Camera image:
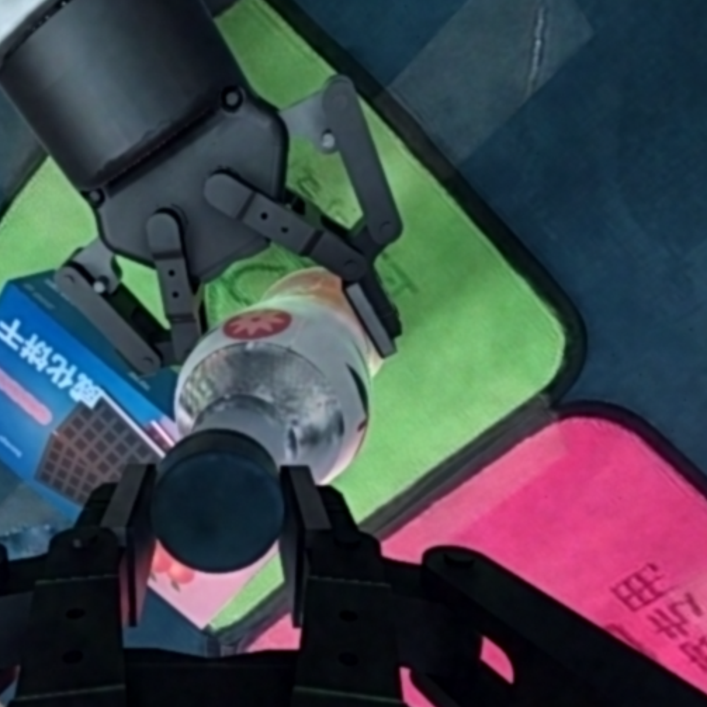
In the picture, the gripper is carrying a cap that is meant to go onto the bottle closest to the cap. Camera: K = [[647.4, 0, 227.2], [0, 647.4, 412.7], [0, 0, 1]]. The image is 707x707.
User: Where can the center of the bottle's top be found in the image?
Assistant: (224, 474)
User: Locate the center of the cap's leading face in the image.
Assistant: (218, 487)
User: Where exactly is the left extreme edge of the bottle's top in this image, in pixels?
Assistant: (174, 469)
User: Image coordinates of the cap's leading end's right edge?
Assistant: (280, 488)
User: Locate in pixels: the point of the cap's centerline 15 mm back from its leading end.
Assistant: (217, 511)
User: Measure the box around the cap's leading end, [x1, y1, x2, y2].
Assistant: [155, 427, 280, 544]
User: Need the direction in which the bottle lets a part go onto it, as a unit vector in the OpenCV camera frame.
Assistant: [0.27, -0.30, 0.92]
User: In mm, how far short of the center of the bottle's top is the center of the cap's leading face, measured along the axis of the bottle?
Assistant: 4.9 mm
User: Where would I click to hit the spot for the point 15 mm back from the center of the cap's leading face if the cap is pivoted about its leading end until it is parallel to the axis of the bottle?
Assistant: (199, 513)
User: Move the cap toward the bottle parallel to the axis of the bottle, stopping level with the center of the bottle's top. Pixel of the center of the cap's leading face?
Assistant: (223, 479)
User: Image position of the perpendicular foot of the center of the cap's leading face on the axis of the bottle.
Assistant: (218, 482)
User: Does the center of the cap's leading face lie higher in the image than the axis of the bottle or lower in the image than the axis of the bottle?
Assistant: lower
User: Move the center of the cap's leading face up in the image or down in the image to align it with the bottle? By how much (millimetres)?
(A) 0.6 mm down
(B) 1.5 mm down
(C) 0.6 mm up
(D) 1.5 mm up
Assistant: D
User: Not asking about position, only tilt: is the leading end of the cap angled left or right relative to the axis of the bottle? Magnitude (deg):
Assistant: left, 16°
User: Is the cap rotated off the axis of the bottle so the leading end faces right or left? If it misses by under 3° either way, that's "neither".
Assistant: left
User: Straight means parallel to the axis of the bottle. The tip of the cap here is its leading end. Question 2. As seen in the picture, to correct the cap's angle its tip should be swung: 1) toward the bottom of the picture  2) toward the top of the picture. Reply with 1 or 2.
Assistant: 2
